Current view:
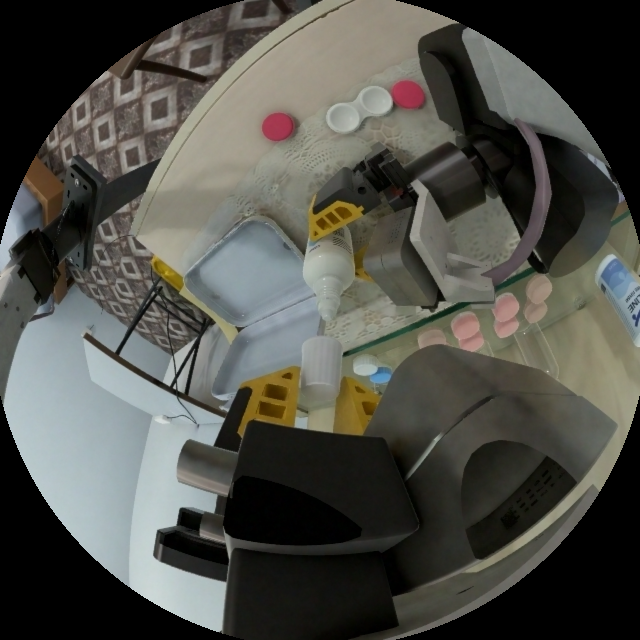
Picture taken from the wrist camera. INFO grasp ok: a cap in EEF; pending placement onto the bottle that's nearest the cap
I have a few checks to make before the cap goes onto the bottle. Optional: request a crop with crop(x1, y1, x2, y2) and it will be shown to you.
crop(250, 290, 370, 410)
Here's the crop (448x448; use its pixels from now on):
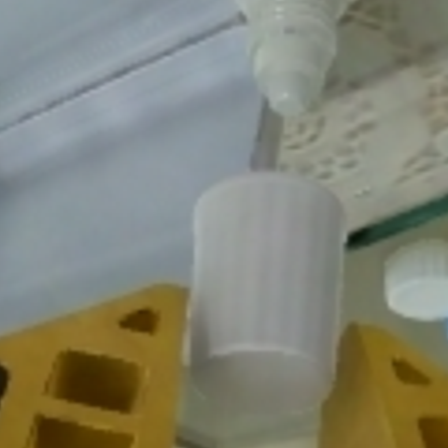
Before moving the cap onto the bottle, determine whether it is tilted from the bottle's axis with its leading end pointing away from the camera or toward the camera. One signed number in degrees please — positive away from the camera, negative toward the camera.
6.2
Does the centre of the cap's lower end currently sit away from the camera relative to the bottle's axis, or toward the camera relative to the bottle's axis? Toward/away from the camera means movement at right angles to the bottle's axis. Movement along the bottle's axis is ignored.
Toward
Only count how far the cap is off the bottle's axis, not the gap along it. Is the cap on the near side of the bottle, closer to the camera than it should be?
Yes
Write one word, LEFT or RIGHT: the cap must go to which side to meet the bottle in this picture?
RIGHT
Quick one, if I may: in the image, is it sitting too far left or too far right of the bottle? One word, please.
left
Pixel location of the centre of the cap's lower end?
(270, 221)
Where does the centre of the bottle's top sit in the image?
(289, 107)
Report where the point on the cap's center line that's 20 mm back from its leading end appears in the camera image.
(264, 326)
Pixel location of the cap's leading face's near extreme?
(273, 168)
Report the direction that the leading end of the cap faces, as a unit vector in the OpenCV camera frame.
[0.05, -0.68, 0.73]
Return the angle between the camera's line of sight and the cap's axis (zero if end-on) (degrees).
50.2 degrees
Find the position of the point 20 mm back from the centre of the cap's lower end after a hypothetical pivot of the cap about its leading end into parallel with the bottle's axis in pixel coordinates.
(263, 333)
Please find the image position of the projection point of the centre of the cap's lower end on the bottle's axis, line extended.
(282, 234)
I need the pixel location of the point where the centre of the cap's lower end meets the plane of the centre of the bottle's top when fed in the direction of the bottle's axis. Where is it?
(278, 93)
